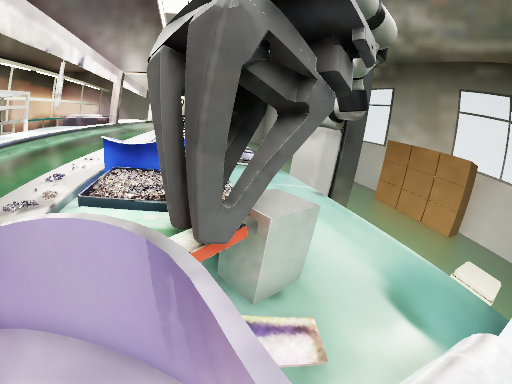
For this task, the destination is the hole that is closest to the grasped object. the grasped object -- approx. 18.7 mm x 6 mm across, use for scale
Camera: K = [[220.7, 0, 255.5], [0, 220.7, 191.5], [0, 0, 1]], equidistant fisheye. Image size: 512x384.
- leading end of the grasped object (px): (234, 225)
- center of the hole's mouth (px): (242, 220)
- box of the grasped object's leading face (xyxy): [220, 215, 249, 236]
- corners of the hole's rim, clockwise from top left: (230, 205), (258, 221), (256, 235), (229, 218)
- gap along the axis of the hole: 0.0034 m
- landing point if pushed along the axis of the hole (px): (239, 224)
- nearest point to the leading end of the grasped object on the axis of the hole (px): (236, 221)
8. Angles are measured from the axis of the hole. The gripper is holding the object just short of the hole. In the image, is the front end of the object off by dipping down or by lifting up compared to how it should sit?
up
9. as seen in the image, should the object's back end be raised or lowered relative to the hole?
it should be raised.
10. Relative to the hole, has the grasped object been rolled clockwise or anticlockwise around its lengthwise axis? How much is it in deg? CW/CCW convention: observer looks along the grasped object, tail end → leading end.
anticlockwise, 10°
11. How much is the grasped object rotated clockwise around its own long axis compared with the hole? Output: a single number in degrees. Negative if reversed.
-10
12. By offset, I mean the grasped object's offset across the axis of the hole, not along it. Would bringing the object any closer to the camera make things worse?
No
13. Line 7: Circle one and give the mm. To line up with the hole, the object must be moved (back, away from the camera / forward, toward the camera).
Forward, toward the camera, 2.9 mm
